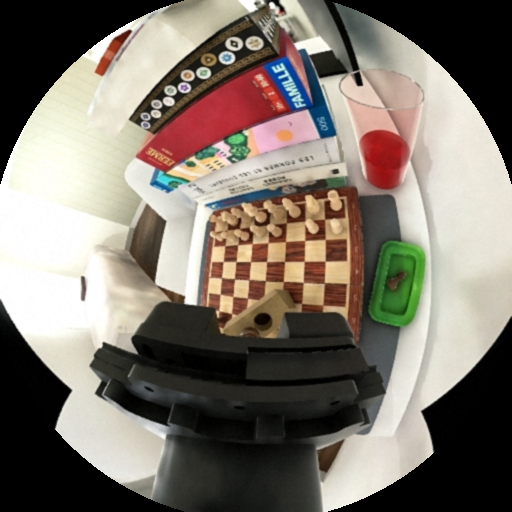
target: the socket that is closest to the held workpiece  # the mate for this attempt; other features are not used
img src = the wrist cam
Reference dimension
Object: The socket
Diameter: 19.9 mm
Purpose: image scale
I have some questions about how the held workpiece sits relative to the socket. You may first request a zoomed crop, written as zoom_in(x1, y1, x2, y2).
zoom_in(210, 290, 310, 390)
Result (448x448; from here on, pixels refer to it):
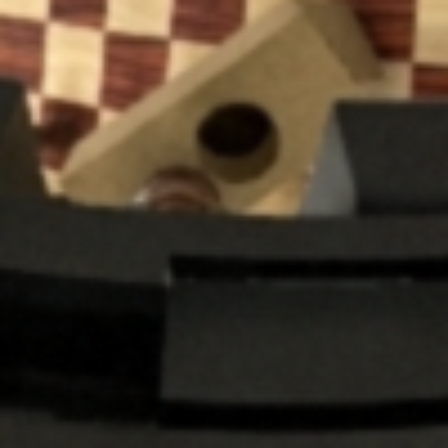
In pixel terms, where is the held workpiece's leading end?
(178, 203)
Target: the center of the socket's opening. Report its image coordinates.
(237, 143)
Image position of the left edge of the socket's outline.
(194, 147)
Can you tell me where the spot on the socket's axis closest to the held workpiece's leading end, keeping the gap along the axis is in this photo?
(241, 158)
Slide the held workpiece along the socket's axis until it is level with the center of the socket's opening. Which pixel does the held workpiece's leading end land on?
(179, 186)
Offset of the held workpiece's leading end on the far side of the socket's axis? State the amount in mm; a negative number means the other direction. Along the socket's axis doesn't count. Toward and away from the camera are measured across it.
9.4
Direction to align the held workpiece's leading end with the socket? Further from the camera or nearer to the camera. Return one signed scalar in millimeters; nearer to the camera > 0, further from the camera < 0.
9.4
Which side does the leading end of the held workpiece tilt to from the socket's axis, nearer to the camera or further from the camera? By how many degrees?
Can't tell exactly from this view: somewhere between 36.0° nearer and 14.0° further. A closer look or another angle would help.
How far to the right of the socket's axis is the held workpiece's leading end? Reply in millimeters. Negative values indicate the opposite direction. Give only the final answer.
-14.4
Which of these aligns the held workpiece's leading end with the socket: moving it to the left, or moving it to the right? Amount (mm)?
14.4 mm right
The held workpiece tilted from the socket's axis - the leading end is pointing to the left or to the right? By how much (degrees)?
Unclear from this view: probably between 20.0° left and 30.0° right. I'd look again from closer, or from another side.
